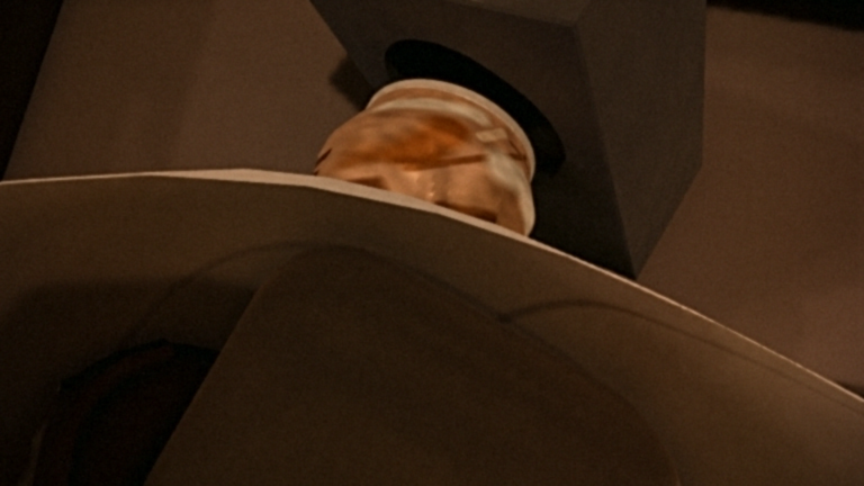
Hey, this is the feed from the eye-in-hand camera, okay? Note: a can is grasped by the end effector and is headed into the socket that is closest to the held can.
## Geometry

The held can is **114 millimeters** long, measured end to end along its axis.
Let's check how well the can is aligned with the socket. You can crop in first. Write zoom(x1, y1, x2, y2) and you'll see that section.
zoom(290, 0, 640, 350)
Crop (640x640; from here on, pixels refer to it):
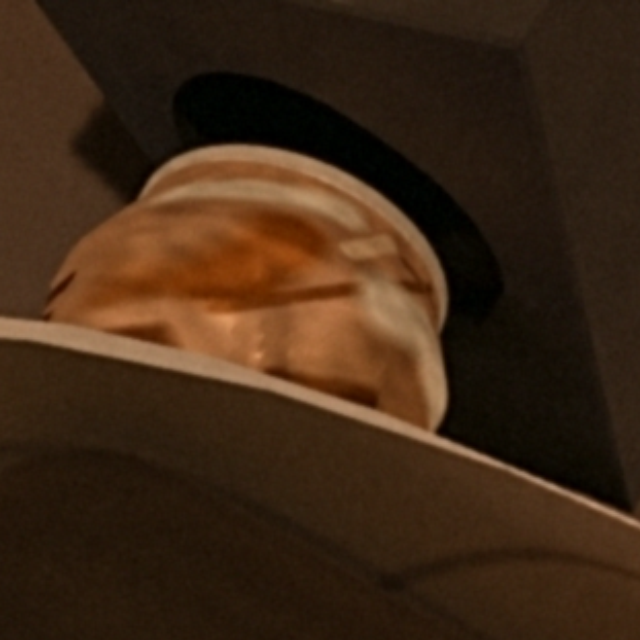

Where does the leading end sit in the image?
(289, 268)

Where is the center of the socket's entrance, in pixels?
(332, 212)

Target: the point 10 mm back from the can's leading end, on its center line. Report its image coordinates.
(269, 314)

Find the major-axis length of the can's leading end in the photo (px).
327

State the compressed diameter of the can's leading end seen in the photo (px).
200

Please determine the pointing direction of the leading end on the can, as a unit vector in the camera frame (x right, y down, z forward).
[0.34, -0.82, 0.46]

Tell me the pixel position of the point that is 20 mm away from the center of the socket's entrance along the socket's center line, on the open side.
(270, 305)

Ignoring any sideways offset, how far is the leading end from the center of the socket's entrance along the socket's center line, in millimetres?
13.9 mm

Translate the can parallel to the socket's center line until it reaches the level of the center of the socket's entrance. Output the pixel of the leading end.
(332, 203)

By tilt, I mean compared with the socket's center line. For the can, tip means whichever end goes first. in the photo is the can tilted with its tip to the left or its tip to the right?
left

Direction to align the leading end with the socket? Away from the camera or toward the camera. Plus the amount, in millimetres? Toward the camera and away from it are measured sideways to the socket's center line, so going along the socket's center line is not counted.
3.2 mm away

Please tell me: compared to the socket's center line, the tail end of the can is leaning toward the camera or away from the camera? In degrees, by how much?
19° toward

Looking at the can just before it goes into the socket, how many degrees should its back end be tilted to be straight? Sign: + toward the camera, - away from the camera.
-19°
